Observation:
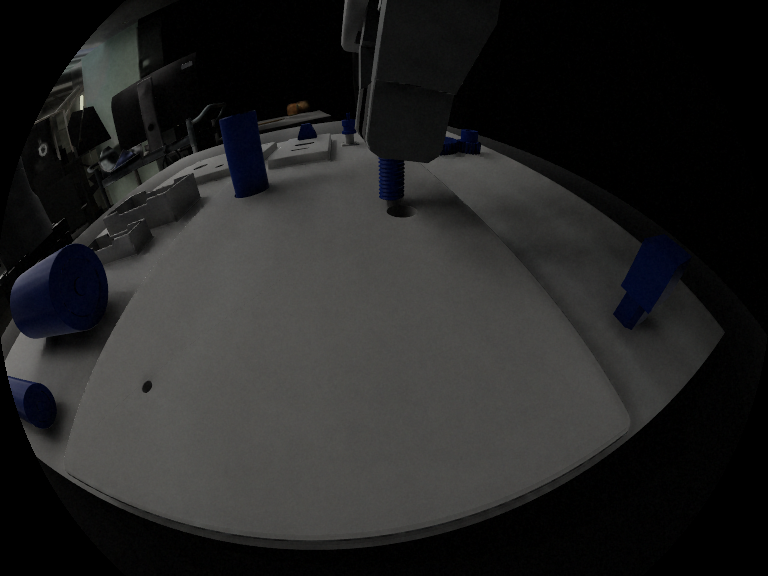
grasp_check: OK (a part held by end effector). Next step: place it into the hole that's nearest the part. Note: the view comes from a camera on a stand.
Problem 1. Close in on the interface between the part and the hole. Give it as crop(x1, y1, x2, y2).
crop(340, 140, 440, 240)
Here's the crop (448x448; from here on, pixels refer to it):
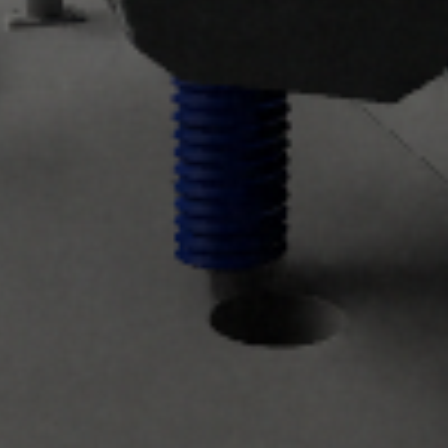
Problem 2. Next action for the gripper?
Shift the part 3.2 mm right and 6.7 mm towards the camera. Then push it straight in.
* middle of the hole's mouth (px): (277, 317)
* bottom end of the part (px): (231, 252)
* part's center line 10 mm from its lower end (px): (231, 119)
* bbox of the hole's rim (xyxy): [210, 291, 343, 345]
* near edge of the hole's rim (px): (279, 345)
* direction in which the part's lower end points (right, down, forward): [0.01, 0.77, 0.64]
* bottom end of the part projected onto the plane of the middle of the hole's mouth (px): (231, 279)
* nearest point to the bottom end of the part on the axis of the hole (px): (278, 288)
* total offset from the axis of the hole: 7.4 mm
